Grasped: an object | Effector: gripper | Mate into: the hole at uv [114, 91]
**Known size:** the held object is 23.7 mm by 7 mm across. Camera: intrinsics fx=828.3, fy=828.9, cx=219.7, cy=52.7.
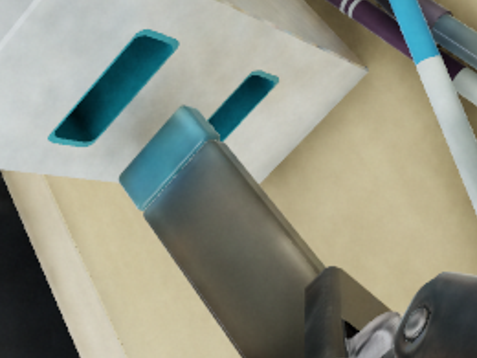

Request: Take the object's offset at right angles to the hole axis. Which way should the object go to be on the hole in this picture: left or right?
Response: left
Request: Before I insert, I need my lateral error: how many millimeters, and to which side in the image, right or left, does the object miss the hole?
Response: 1.1 mm, right
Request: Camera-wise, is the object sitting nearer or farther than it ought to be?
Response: farther
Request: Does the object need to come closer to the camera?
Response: Yes.
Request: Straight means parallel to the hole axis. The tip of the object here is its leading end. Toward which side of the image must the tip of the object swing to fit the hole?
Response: Right
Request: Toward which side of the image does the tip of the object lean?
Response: Left
